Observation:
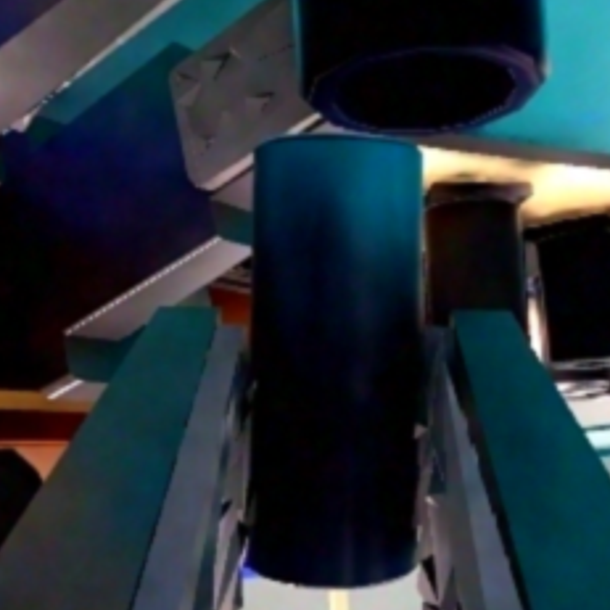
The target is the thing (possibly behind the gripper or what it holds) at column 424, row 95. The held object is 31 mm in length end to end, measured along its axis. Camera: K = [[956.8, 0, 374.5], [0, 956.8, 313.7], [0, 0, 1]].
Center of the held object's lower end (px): (338, 147)
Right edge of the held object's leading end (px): (424, 148)
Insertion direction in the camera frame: [-0.05, -0.98, 0.17]
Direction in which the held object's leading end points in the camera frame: [0.01, -1.00, 0.00]
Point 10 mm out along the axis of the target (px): (432, 221)
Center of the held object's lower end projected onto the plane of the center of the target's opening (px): (335, 90)
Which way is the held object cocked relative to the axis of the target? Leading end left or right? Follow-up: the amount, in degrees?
Right, 4 deg
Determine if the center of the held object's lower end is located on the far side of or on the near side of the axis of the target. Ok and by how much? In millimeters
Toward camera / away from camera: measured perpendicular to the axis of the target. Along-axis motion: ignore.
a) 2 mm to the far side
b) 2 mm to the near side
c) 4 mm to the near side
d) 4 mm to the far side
b
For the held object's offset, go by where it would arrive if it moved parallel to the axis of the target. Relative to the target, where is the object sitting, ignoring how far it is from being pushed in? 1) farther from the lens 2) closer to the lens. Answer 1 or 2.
2
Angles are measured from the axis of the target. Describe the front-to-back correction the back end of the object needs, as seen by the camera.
Leaning toward the camera
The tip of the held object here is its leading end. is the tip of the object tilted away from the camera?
no
